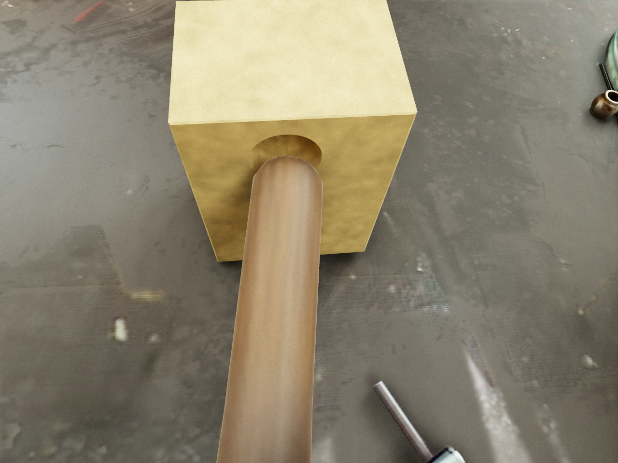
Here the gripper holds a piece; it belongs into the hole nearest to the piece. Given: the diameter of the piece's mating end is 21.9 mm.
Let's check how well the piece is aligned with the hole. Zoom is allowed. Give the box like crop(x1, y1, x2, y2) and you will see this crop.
crop(60, 20, 440, 400)
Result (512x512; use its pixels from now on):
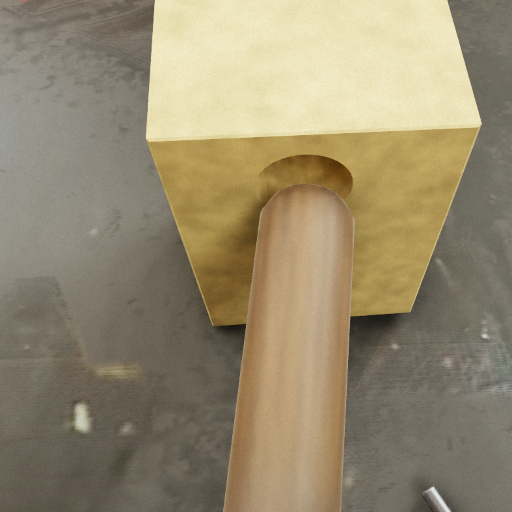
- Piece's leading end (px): [308, 204]
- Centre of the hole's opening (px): [304, 187]
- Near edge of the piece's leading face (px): [306, 179]
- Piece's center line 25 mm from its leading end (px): [300, 298]
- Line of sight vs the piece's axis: 54 degrees
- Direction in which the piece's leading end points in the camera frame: [0.05, -0.88, 0.48]
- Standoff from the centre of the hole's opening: 2.1 mm
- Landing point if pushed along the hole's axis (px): [308, 197]
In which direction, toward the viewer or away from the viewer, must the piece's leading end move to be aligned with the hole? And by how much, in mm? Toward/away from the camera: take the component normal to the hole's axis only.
4.2 mm toward
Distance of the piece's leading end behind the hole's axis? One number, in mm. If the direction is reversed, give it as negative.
4.2
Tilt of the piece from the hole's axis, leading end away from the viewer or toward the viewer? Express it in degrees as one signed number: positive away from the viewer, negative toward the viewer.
1
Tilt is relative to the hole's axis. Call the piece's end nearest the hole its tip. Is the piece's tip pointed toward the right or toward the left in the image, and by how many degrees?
Toward the right, 8°
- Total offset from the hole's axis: 4.2 mm
